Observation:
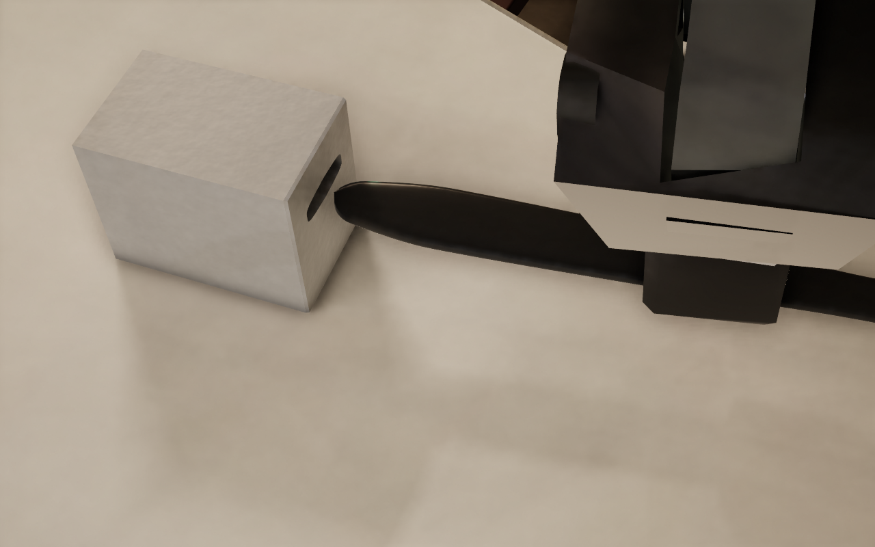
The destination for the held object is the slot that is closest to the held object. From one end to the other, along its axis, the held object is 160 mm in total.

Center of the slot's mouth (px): (324, 187)
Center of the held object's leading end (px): (334, 197)
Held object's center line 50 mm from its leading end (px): (627, 251)
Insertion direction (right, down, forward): [-0.94, -0.25, 0.24]
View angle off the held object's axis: 75 degrees
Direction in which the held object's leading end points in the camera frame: [-0.97, -0.18, 0.17]
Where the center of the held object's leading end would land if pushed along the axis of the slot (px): (325, 195)
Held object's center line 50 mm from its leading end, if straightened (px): (620, 272)
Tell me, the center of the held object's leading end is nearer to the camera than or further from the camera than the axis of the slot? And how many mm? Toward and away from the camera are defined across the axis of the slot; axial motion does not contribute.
Further, 1.4 mm
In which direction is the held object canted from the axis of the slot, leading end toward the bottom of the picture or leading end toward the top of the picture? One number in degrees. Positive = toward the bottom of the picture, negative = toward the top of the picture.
+4
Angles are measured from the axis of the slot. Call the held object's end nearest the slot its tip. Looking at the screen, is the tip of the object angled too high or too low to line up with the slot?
Too low
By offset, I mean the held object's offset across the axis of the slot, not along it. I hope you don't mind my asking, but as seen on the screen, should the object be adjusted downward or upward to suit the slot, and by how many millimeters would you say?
Upward, 1.3 mm
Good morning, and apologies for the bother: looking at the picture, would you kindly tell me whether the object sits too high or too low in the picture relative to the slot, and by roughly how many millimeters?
Too low, by 1.3 mm
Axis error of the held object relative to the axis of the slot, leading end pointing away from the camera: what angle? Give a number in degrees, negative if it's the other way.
-4
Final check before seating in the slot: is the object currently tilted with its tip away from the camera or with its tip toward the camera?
It is tilted with its tip 4° toward the camera.
